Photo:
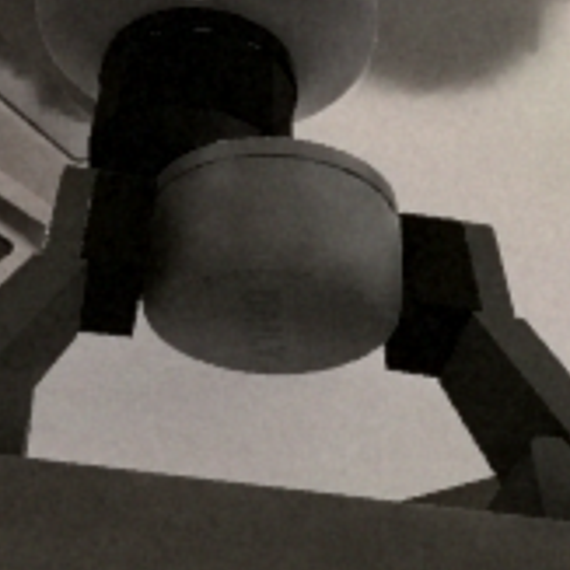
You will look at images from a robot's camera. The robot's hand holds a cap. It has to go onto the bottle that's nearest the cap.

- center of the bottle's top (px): [189, 166]
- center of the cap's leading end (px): [272, 207]
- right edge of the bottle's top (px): [292, 174]
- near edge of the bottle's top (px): [191, 100]
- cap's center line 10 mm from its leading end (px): [271, 267]
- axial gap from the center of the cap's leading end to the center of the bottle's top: 6.0 mm
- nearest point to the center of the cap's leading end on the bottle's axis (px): [185, 198]
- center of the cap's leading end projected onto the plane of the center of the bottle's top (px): [273, 175]
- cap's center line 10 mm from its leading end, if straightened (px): [270, 266]
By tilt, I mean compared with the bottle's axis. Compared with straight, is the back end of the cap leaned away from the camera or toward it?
Away from the camera
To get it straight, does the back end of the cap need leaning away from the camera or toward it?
Toward the camera
